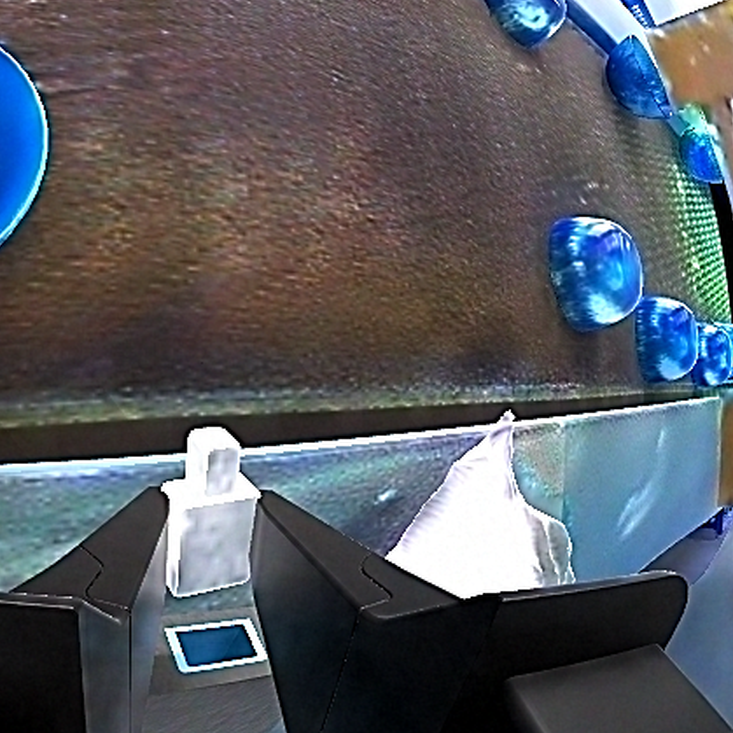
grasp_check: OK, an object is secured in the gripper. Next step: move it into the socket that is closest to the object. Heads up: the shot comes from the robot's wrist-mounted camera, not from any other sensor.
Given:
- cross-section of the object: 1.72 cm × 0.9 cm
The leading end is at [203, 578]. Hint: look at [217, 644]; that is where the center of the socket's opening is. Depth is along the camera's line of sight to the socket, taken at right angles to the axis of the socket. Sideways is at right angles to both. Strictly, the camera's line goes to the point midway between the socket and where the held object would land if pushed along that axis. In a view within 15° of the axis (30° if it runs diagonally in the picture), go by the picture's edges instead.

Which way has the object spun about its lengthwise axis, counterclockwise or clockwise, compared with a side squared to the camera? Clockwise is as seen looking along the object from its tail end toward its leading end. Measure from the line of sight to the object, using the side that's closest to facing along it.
counterclockwise

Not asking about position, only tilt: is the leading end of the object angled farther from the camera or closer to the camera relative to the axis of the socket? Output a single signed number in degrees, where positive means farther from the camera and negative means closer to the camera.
-4

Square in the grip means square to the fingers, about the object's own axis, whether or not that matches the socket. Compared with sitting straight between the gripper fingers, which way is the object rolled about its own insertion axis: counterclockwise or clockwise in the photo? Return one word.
counterclockwise

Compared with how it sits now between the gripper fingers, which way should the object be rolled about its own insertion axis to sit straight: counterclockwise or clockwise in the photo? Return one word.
clockwise

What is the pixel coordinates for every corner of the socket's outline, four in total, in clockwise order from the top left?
[174, 631], [243, 623], [258, 656], [188, 667]

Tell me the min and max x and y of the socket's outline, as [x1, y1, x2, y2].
[174, 623, 258, 667]

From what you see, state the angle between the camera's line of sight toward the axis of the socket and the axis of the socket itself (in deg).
39°

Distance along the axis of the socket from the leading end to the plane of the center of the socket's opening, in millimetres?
21.0 mm

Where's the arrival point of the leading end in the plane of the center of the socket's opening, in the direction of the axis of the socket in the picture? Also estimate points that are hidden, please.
[177, 635]

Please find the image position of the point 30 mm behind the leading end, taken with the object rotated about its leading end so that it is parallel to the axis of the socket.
[253, 466]

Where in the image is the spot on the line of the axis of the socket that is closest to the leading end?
[247, 589]

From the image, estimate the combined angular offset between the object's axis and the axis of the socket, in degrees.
15°
